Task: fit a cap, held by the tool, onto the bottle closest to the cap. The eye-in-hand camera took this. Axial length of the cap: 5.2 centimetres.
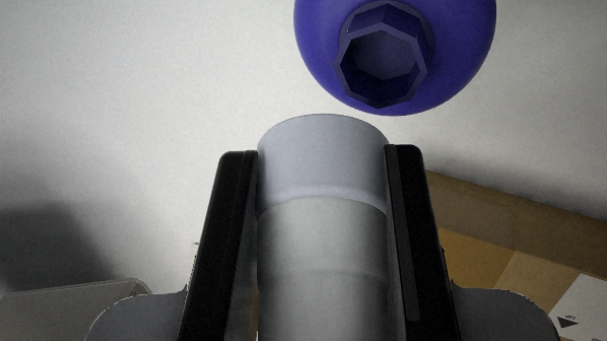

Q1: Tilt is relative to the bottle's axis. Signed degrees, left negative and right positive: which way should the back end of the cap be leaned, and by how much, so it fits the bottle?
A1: -16°
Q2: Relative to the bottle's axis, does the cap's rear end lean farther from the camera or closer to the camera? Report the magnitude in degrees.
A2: Farther, 20 deg
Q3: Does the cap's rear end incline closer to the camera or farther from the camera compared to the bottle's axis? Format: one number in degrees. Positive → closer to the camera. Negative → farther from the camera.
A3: -20
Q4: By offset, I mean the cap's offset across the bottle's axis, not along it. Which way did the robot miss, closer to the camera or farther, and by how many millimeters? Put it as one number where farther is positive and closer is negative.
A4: +8.9 mm
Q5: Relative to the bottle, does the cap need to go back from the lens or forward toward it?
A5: Forward toward the lens, 8.9 mm.
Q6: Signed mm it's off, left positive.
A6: 5.6 mm
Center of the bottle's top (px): (379, 68)
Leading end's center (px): (323, 151)
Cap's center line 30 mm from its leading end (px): (323, 313)
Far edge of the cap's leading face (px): (309, 182)
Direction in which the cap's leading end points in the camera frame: [0.01, -0.86, 0.52]
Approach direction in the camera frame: [0.21, -0.59, 0.78]
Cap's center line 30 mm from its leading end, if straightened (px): (280, 273)
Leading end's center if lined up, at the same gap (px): (364, 122)
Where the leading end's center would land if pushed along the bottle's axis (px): (343, 96)
